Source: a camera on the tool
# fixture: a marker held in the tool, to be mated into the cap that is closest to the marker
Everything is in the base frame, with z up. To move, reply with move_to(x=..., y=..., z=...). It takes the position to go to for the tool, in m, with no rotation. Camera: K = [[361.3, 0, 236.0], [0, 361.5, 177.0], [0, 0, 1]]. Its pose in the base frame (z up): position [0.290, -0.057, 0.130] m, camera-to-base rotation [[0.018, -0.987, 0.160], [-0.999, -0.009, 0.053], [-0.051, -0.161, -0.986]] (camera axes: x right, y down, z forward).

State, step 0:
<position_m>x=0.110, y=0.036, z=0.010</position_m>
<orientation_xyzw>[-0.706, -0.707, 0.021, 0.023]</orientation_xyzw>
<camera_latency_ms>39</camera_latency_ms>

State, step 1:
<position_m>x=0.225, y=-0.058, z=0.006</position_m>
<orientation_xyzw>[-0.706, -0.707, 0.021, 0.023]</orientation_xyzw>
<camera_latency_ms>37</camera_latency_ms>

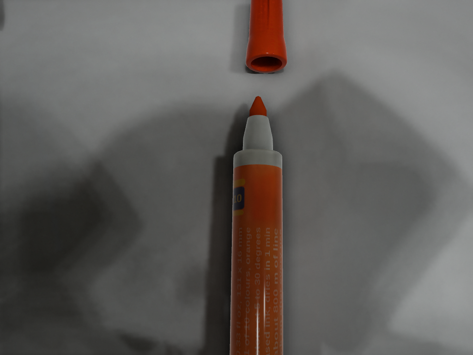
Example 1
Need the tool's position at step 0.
x=0.110, y=0.036, z=0.010
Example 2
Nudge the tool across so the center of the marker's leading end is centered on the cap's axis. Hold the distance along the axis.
move_to(x=0.225, y=-0.061, z=0.006)
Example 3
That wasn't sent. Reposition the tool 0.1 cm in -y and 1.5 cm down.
move_to(x=0.225, y=-0.059, z=-0.009)
